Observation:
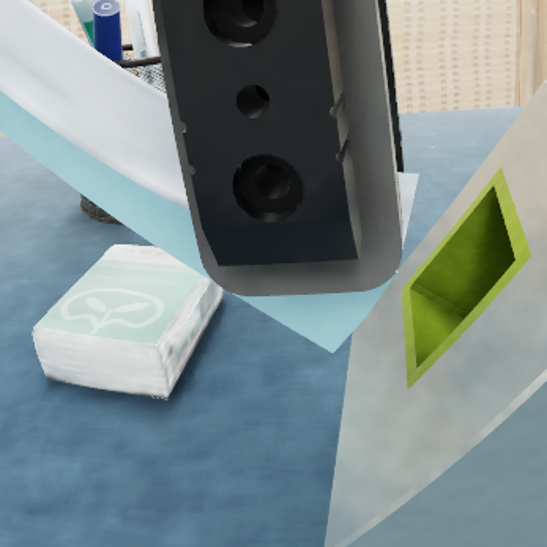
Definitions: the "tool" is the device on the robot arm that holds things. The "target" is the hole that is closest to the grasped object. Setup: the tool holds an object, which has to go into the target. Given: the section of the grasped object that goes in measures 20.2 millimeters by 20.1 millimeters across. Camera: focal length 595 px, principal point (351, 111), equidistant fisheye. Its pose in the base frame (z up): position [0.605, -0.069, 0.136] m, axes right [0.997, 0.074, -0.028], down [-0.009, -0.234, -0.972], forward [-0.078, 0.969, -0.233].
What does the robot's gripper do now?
Turn the object 14° counterclockwise, as seen from its rear end. Shift the object 5 mm up in the image and 5 mm away from the camera. Then push it straight in.

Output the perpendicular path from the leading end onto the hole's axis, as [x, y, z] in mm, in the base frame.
[1.4, 6.3, 2.3]

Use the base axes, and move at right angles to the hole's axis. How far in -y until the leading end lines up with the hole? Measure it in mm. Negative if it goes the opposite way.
-6

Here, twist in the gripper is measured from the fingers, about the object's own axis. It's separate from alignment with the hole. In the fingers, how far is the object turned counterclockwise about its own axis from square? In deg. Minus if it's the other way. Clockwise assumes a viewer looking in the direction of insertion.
-16

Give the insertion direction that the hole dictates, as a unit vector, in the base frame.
[0.82, 0.02, -0.57]
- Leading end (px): (379, 271)
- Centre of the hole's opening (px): (455, 275)
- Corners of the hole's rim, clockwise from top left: (493, 184), (519, 256), (411, 375), (409, 286)
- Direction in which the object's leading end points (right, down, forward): [0.85, 0.52, 0.07]
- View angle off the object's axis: 76°
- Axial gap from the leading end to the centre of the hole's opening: 12 mm
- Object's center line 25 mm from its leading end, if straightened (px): (221, 173)
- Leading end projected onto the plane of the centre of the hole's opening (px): (448, 310)
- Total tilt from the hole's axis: 2°
